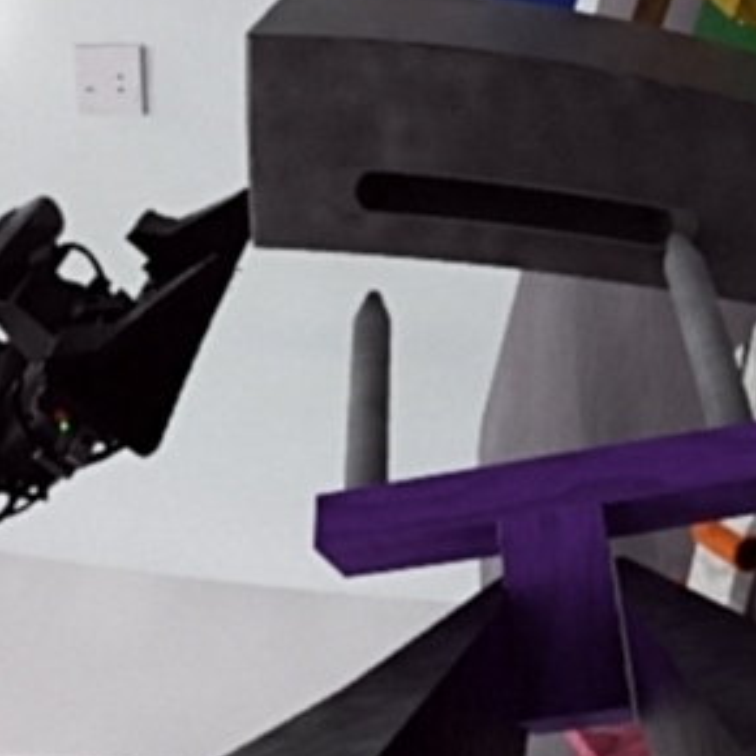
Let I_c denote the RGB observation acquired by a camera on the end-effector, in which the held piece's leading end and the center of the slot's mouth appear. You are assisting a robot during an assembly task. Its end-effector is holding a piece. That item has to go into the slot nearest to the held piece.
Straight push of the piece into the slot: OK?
Not yet. Swing the piece's rear end 9° nearer to the camera, pivoting on its leading end. Twist it 21° clockwise, as seen from its rear end. Then slide it straight in.
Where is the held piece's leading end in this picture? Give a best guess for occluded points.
(522, 263)
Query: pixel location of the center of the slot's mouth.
(519, 206)
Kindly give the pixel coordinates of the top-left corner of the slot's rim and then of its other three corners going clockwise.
(356, 169), (680, 211), (666, 248), (354, 210)
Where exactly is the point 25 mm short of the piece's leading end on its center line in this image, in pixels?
(535, 371)
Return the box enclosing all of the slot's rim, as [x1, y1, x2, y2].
[354, 169, 680, 248]
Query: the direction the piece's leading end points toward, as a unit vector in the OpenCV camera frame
[-0.10, -0.87, 0.48]
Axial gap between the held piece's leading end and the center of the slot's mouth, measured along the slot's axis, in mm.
19 mm
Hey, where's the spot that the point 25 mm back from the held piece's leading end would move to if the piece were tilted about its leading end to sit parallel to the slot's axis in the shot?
(529, 355)
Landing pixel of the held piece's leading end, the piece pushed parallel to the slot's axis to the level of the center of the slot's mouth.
(518, 209)
